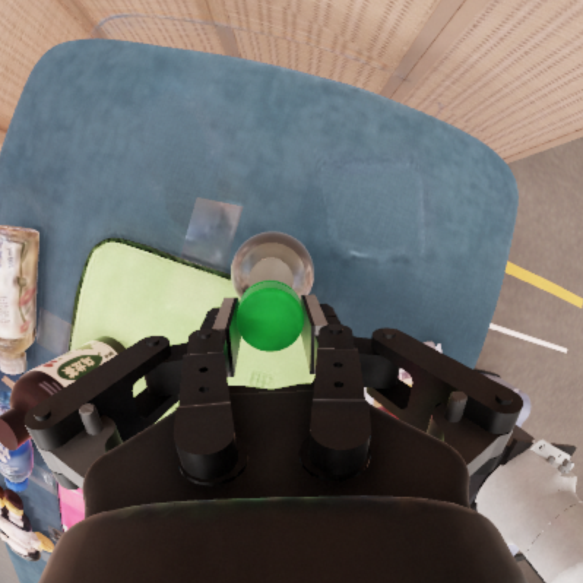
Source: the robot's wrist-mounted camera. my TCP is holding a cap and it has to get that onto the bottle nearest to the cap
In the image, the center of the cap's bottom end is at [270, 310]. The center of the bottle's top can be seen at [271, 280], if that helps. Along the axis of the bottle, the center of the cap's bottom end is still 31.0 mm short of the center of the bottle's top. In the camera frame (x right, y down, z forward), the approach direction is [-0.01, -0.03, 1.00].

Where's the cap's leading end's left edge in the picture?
[238, 310]
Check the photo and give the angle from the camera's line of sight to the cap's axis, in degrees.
17°
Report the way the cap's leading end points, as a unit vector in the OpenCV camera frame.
[-0.03, -0.13, 0.99]
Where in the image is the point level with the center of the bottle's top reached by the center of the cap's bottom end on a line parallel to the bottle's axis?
[271, 300]
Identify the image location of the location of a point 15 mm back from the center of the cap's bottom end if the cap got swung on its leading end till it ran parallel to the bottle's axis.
[269, 316]
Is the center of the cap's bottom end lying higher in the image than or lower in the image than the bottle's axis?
Lower
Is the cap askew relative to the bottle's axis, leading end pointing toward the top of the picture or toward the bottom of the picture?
Up
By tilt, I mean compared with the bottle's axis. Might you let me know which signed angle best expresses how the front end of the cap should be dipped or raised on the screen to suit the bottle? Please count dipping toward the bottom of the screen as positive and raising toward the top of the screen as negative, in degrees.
+6°
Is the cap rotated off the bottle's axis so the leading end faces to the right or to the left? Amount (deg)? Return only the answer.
Left, 1°
